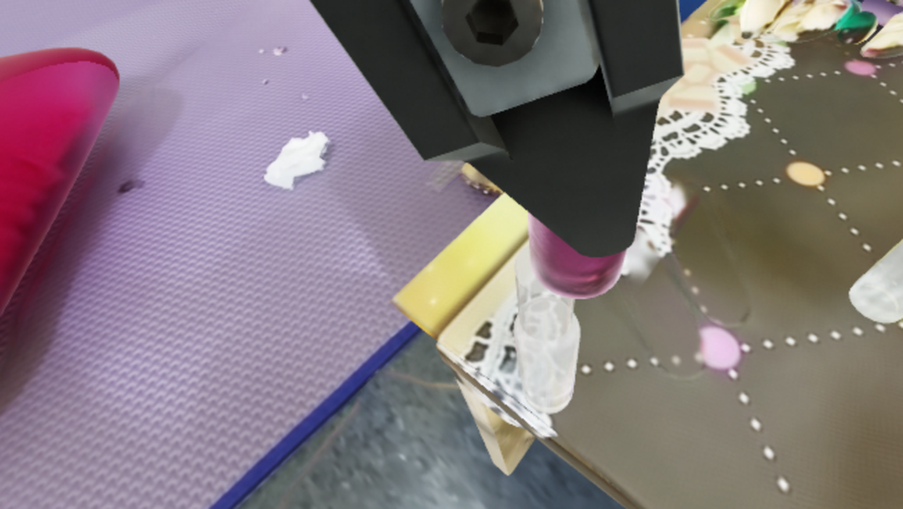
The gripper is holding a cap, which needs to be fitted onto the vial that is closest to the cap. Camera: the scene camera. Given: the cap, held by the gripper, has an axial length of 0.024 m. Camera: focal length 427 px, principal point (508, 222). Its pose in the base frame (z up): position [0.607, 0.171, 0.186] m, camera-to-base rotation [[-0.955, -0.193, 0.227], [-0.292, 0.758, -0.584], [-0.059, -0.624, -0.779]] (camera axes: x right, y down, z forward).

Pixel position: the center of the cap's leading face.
(575, 259)
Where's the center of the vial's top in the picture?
(546, 266)
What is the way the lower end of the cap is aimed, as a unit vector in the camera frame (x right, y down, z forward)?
[0.06, 0.65, 0.76]
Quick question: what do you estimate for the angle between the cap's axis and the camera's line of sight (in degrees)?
36 deg
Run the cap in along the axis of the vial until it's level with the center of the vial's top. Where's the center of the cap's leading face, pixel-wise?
(574, 272)
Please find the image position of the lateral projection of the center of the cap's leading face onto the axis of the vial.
(546, 253)
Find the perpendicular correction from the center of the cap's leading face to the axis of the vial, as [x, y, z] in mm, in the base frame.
[5.5, 0.1, 0.0]
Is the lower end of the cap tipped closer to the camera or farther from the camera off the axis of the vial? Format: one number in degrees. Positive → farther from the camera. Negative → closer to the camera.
-2
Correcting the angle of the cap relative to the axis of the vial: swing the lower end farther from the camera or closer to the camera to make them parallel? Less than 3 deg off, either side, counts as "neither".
neither
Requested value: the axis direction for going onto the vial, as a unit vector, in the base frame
[0.00, 0.00, -1.00]
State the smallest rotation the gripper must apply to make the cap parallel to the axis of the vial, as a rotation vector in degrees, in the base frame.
[-1, -1, 0]
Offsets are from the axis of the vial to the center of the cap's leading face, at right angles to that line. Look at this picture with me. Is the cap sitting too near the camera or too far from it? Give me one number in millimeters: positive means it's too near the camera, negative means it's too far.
+1 mm
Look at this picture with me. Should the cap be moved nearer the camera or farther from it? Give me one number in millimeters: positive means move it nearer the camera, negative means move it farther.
-1 mm
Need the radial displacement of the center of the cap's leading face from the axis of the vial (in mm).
5 mm
